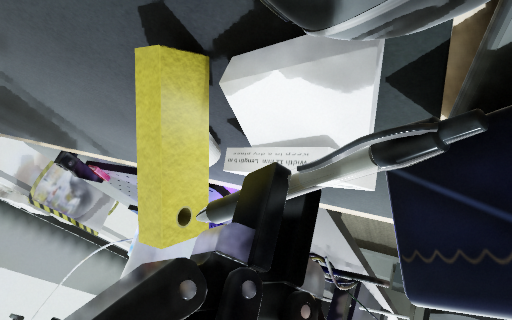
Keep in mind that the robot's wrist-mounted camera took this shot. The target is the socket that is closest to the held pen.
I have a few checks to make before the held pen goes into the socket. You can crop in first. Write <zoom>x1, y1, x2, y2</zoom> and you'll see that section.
<zoom>150, 170, 250, 270</zoom>
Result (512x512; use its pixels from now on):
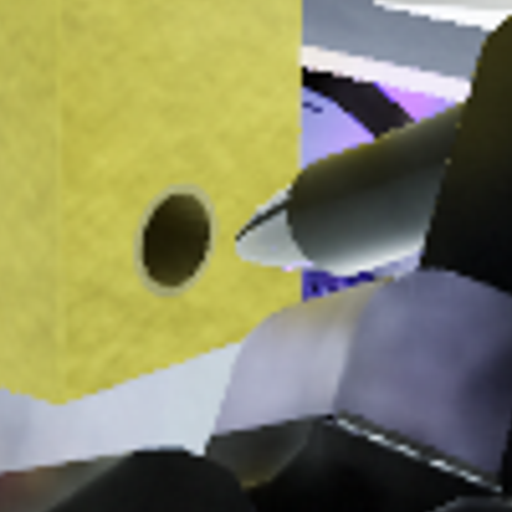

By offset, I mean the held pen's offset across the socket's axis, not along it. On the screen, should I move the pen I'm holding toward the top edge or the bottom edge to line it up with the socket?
bottom

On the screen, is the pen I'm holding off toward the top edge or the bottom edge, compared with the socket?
top

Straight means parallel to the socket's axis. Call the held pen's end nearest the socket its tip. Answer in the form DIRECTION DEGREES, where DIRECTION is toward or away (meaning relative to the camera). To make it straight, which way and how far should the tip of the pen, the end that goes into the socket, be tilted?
toward 23

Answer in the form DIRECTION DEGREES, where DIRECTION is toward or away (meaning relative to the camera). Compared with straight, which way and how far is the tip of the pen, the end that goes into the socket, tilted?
away 23

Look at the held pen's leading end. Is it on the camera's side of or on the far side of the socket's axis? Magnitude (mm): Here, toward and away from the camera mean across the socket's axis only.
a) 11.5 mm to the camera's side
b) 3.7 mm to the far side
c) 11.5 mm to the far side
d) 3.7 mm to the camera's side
b

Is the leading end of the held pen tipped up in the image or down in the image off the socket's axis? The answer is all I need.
down

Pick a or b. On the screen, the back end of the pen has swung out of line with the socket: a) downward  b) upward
b
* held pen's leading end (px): (250, 243)
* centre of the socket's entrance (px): (176, 240)
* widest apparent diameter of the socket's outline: 97 px
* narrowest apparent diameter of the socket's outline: 67 px
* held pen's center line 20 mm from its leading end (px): (349, 209)
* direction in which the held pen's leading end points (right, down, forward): [-0.58, 0.28, 0.77]
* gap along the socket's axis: 6.6 mm
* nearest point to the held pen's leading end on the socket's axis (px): (223, 251)
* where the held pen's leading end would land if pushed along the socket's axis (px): (204, 232)
